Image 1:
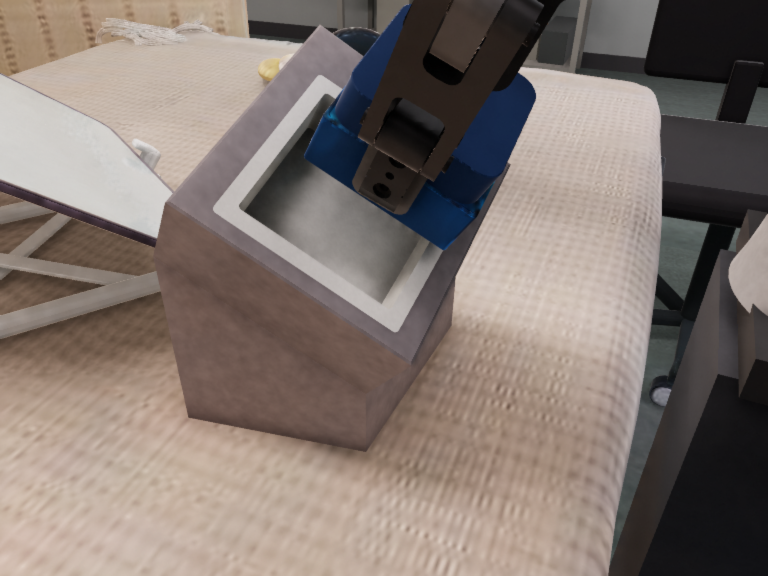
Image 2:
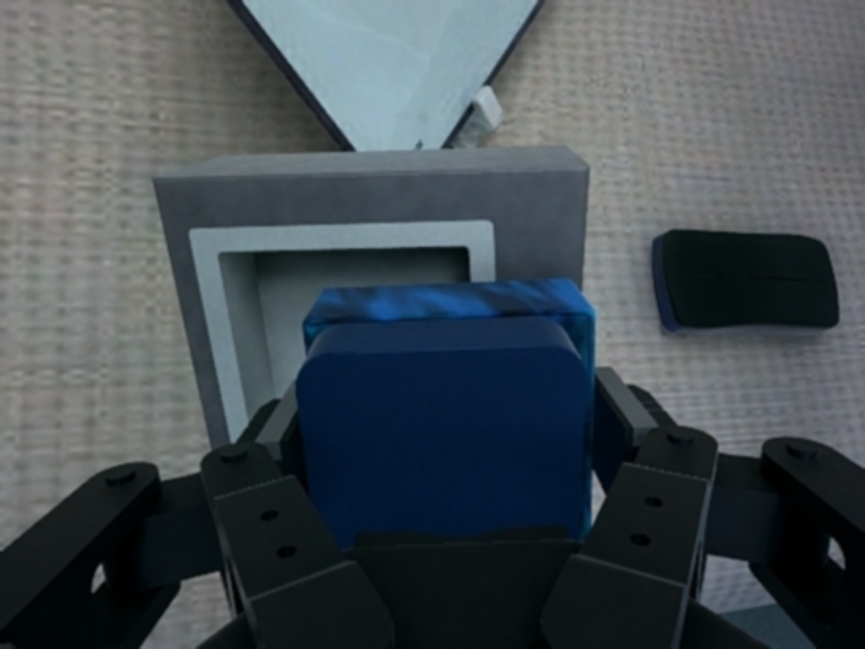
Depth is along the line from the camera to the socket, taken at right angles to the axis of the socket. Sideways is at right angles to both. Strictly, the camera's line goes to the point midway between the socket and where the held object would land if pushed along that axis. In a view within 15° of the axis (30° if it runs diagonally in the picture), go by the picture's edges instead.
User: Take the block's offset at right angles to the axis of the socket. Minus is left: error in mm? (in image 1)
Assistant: 5 mm
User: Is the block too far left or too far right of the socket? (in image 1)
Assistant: right
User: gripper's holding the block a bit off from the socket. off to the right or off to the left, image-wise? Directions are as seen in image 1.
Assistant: to the right
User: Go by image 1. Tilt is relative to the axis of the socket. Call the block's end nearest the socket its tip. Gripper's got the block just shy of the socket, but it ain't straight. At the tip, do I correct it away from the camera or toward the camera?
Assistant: Away
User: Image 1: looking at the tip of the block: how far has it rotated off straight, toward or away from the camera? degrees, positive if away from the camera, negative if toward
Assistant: -4°
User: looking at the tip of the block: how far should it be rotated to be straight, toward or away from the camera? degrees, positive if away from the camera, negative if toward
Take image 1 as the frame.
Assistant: +4°
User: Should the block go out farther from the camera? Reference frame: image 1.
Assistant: No
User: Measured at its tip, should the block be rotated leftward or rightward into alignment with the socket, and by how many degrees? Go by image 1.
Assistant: Leftward, 3°
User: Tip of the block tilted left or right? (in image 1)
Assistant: Right
